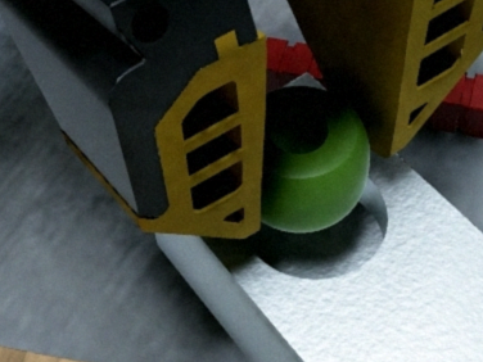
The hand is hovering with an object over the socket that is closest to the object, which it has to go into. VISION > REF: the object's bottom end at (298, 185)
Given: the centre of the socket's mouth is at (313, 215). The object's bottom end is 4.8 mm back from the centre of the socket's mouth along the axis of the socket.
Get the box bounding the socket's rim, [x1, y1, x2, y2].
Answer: [240, 156, 387, 279]
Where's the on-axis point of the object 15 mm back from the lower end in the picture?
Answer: (298, 144)
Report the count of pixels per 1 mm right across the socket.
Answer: 4.7
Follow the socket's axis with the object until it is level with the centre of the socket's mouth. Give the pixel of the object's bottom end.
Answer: (298, 197)
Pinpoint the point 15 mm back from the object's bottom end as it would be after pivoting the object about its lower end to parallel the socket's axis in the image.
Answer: (298, 143)
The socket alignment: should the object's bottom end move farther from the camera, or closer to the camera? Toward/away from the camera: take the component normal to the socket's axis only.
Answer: Closer
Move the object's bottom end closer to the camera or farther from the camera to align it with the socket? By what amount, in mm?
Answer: Closer, 4 mm
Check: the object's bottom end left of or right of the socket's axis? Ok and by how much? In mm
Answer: Left, 3 mm
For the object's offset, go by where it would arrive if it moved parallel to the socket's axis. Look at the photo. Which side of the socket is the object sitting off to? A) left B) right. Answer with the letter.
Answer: A
